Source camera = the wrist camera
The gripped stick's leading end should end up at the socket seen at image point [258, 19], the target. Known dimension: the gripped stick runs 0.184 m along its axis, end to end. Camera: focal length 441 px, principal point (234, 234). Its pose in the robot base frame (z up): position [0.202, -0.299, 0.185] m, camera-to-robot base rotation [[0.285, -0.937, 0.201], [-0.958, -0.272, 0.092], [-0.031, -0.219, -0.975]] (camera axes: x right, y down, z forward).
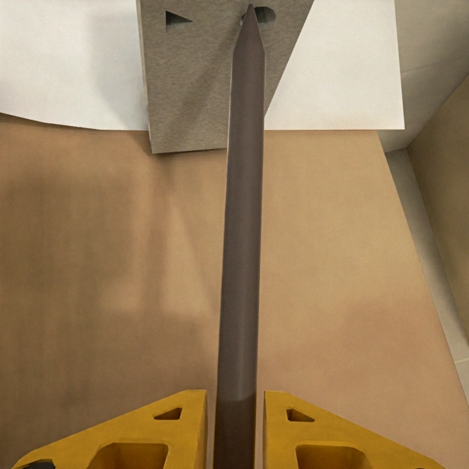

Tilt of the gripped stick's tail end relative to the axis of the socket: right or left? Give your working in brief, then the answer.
Leading end at (250, 4)
50 mm back along its center line: (243, 194)
If it were straight, that would be at (285, 192)
The difference has a component of 41.7 px left
At about 4.45 px/mm, that's 41.7 / 4.45 = 9.4 mm
Its tail end leans asin(9.4 / 50) = 11° that way, so its leading end points right
Answer: Left
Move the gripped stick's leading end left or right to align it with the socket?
Right
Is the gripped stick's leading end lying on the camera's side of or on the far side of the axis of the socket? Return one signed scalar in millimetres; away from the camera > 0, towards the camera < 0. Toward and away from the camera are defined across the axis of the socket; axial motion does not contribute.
-8.4
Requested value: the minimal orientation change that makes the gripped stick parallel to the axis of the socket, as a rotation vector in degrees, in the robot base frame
[0, 0, 11]
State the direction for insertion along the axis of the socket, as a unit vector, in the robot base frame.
[0.90, 0.43, 0.00]
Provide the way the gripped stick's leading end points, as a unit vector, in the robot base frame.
[0.97, 0.25, 0.00]
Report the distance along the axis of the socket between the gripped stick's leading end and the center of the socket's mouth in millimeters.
1.6 mm
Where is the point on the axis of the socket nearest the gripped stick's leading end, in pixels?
(259, 25)
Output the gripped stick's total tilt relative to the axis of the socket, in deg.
11
